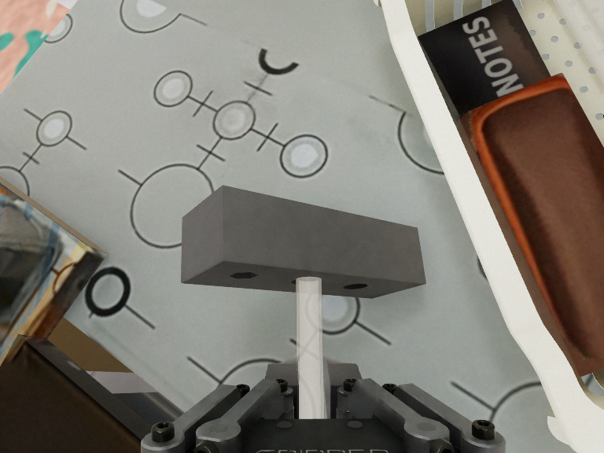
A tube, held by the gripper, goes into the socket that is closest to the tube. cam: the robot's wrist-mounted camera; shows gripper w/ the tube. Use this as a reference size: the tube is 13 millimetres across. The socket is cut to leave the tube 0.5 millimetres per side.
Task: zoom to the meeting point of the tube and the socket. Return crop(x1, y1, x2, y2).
crop(250, 260, 390, 400)
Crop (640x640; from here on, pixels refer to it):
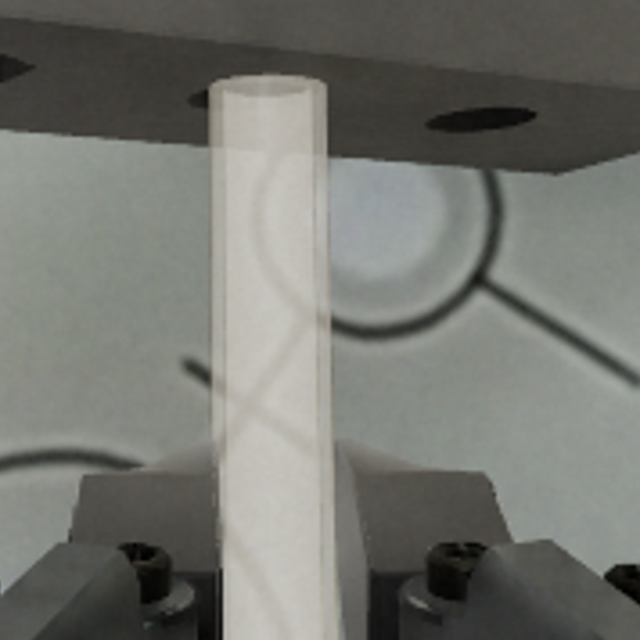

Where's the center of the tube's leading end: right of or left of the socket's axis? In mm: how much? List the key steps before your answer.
Leading end at [267, 87], socket at [247, 97]
Gap along the axis ≈ 0.5 mm
Pushed straight in, it lands at [267, 82]
Its miss has a component of 20.3 px right
Scale that way ≈ 8.9 px/mm
Offset = 20.3 / 8.9 = 2.3 mm
Answer: 2.3 mm right

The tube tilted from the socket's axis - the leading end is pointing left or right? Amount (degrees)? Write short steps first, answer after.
Leading end at [267, 87]
50 mm back along its center line: [274, 563]
If it were straight, that would be at [301, 562]
The difference has a component of 27.7 px left
At about 9.69 px/mm, that's 27.7 / 9.69 = 2.9 mm
Its back end leans asin(2.9 / 50) = 3° that way, so its leading end points right
Answer: 3° right

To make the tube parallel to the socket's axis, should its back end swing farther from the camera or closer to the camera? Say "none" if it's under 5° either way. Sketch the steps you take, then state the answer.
If it were straight, the tube would be seen about 77° from end-on
It's seen about 78° from end-on
Its back end leans 78 - 77 = 1° farther from the camera, so its leading end points closer to the camera
Answer: none

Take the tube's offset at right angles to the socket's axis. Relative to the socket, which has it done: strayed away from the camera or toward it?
toward

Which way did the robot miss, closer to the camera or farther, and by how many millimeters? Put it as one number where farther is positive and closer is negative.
-6.5 mm
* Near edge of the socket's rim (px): [246, 83]
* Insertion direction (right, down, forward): [-0.07, -0.94, 0.33]
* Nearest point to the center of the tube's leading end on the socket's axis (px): [248, 101]
